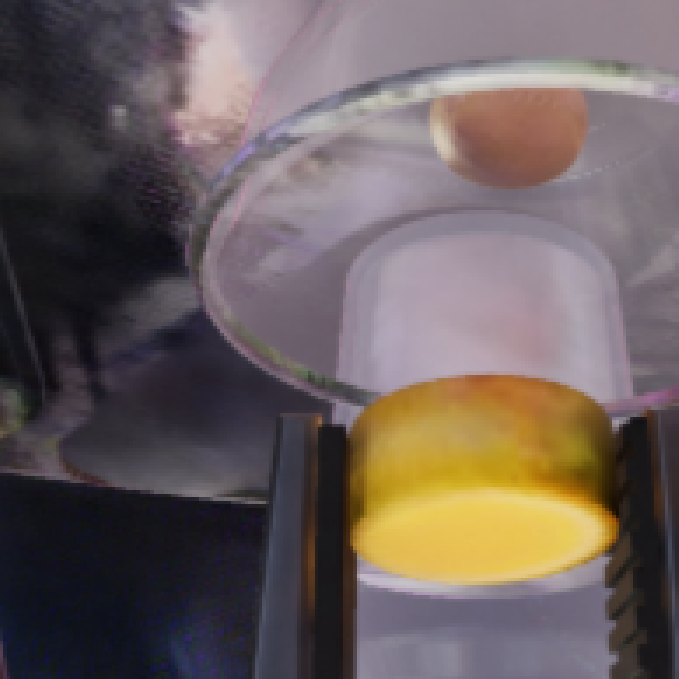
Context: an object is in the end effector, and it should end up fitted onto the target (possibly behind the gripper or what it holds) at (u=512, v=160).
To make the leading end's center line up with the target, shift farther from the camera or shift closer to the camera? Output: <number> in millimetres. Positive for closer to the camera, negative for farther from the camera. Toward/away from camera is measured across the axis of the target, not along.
-7.2
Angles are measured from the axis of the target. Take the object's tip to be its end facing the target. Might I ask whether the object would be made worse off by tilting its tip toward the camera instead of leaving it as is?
No
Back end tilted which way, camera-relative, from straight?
Toward the camera.
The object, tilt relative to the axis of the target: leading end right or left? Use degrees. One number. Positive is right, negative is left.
-1
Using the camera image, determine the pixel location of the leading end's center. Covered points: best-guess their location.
(481, 434)
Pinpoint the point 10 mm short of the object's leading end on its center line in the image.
(482, 510)
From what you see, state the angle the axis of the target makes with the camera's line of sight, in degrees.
54°
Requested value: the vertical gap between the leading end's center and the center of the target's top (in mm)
46.4 mm
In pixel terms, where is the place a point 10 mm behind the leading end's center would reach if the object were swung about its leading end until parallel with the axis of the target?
(481, 512)
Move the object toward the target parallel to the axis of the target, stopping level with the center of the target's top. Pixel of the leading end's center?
(479, 131)
